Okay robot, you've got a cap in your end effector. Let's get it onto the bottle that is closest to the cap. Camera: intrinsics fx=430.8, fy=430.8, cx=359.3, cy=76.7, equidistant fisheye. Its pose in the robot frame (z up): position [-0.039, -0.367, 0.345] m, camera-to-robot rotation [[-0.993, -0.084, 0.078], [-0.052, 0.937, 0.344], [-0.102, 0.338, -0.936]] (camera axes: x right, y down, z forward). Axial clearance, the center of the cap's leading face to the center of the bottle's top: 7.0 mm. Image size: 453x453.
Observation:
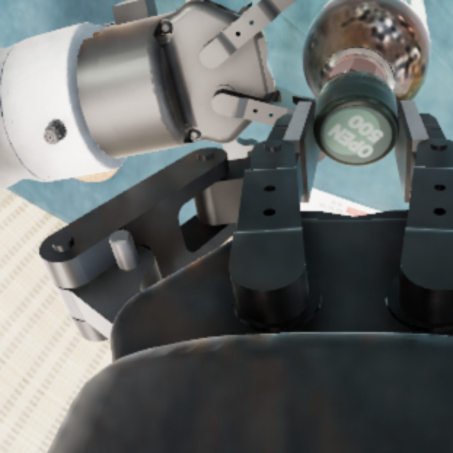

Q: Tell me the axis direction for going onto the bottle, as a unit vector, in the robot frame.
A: [0.00, 0.00, -1.00]
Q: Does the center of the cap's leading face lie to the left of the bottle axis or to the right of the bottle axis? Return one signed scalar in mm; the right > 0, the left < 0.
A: +2.1
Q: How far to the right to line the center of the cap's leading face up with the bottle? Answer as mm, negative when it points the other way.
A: -2.1
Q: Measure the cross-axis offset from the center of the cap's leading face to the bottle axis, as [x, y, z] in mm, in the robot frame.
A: [2.2, 0.3, 0.0]
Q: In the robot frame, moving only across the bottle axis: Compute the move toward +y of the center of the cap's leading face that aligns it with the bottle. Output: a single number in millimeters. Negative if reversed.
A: +0.3
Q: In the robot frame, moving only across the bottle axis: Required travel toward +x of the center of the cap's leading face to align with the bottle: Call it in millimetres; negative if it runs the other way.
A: +2.2
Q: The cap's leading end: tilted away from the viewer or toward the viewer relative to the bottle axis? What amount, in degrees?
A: Toward, 7 degrees
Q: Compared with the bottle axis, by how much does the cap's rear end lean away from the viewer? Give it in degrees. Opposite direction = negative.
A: +7
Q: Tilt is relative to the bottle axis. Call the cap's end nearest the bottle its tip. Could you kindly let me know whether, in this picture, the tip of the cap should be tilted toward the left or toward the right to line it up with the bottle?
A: The tip should be tilted toward the right.
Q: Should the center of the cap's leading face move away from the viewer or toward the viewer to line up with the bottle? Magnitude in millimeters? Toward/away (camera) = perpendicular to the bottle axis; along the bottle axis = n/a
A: Away, 0.7 mm
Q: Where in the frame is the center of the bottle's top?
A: [353, 98]
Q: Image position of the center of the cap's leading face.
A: [356, 105]
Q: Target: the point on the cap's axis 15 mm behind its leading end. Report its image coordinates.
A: [356, 128]
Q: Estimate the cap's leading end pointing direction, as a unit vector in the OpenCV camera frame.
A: [0.00, -0.48, 0.88]
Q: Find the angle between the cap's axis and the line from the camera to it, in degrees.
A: 32 degrees
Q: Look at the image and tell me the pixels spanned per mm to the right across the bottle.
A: 2.6
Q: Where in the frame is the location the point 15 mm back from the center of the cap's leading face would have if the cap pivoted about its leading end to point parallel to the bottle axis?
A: [352, 123]
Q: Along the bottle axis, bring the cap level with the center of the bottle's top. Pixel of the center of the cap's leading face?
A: [358, 98]
